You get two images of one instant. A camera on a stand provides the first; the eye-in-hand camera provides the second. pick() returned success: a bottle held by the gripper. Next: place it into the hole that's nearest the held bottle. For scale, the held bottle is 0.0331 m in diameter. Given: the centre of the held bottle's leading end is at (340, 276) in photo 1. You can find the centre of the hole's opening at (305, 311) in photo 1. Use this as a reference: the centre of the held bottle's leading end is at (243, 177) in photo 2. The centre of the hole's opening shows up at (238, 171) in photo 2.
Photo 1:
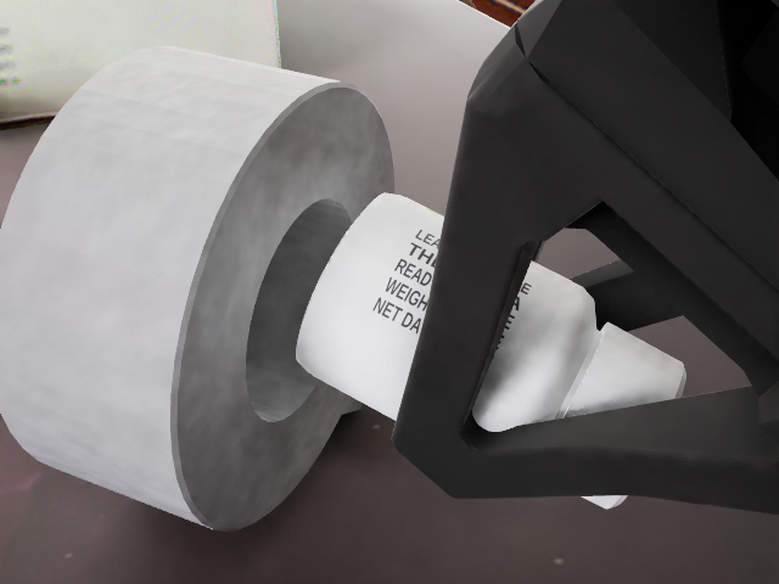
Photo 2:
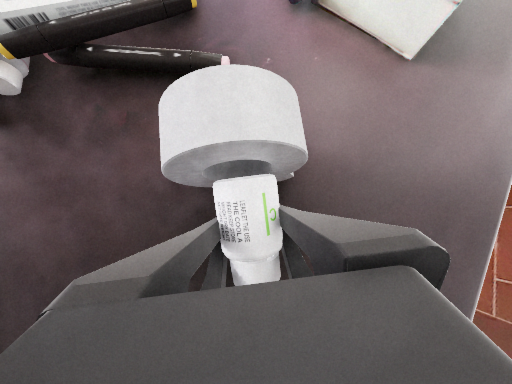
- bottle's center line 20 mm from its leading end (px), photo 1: (446, 332)
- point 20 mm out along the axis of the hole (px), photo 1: (414, 343)
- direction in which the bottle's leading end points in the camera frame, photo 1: [-0.88, -0.46, 0.15]
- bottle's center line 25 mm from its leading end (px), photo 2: (250, 223)
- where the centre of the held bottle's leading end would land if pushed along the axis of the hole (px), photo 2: (242, 167)
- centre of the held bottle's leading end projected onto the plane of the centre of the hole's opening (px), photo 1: (313, 268)

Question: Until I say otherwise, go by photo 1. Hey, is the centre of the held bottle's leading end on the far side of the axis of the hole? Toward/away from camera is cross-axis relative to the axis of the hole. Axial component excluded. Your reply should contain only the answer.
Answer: no

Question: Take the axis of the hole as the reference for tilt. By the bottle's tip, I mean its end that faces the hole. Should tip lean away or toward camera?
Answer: away

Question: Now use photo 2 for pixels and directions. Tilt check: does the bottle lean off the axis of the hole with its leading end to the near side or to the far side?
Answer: near side

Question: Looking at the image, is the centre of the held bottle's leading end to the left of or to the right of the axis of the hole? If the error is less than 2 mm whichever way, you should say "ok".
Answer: right

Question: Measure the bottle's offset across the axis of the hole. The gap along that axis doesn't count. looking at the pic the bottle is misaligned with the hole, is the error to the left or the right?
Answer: to the right
